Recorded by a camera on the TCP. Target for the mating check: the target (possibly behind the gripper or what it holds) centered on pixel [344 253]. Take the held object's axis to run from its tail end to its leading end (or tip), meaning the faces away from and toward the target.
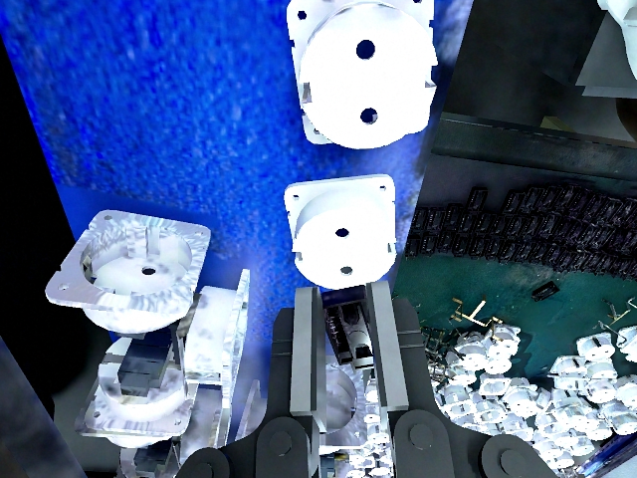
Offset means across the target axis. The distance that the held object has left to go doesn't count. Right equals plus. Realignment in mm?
-1 mm

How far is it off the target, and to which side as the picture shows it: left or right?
1 mm to the right

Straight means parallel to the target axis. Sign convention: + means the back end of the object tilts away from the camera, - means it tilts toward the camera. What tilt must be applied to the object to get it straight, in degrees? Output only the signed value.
+5

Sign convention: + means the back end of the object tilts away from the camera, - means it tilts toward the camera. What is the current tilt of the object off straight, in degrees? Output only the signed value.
-5

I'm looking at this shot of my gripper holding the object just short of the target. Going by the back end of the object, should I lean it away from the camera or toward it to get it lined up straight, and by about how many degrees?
Away from the camera, 5°

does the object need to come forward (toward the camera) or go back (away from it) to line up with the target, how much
forward, 12 mm

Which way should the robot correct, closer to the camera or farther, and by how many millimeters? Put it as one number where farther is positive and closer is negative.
-12 mm

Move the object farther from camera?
No
